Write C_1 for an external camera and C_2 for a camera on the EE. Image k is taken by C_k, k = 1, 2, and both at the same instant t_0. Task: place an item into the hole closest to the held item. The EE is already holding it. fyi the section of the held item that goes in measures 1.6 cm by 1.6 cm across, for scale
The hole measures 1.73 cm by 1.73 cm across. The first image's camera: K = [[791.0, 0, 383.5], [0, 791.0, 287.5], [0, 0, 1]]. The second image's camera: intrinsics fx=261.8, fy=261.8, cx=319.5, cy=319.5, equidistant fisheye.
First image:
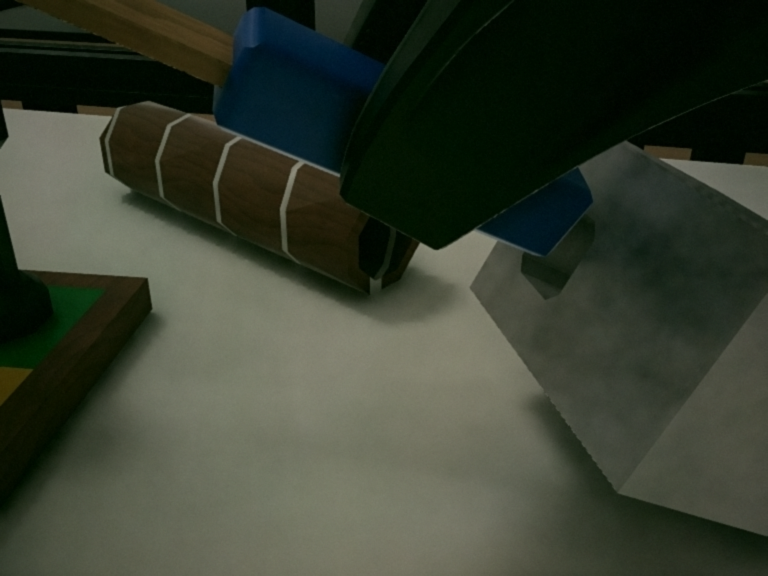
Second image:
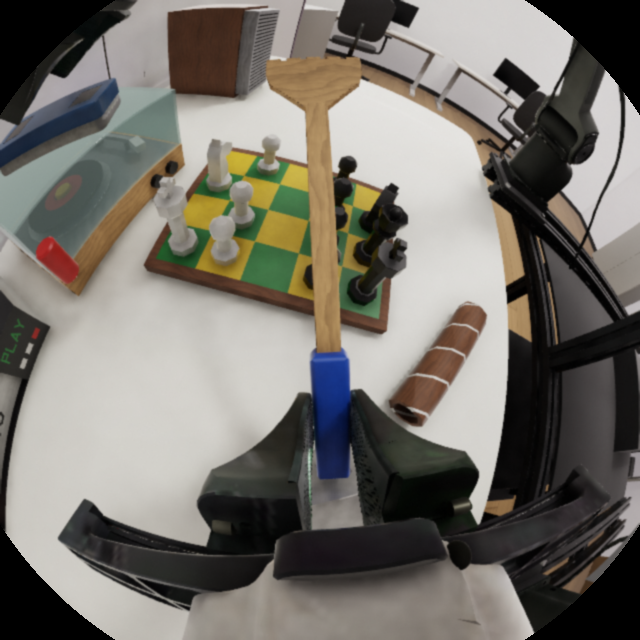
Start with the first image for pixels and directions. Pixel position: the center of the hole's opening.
(556, 248)

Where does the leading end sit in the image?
(563, 209)

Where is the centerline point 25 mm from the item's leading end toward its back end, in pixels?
(450, 159)

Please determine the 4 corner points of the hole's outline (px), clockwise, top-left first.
(560, 192), (602, 227), (551, 307), (515, 266)

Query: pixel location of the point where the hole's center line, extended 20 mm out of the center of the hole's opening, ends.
(471, 210)

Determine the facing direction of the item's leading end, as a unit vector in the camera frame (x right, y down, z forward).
[0.86, 0.30, 0.41]

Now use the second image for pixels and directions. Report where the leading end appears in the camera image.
(333, 471)

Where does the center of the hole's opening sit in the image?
(333, 468)

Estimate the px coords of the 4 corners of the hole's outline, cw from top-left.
(313, 462), (342, 455), (354, 474), (322, 482)

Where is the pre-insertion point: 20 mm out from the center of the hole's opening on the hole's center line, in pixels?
(332, 440)

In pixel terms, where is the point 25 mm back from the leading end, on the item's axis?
(331, 432)

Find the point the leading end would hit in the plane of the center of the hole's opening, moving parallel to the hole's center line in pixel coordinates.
(333, 478)

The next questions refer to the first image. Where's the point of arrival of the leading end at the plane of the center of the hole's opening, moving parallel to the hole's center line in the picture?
(584, 219)

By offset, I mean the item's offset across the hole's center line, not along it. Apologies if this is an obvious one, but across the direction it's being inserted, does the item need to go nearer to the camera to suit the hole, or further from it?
further

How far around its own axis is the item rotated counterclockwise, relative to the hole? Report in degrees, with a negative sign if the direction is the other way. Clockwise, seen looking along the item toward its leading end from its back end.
-16

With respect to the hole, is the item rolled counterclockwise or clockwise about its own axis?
Clockwise

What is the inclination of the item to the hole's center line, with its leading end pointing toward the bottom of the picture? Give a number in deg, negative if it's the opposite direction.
-1

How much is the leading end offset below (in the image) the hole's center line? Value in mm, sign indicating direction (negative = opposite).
-7.0

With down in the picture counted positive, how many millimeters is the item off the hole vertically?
-7.0 mm

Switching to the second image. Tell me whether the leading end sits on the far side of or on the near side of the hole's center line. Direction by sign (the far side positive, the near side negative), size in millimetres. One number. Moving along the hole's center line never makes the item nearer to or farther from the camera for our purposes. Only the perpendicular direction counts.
-8.1
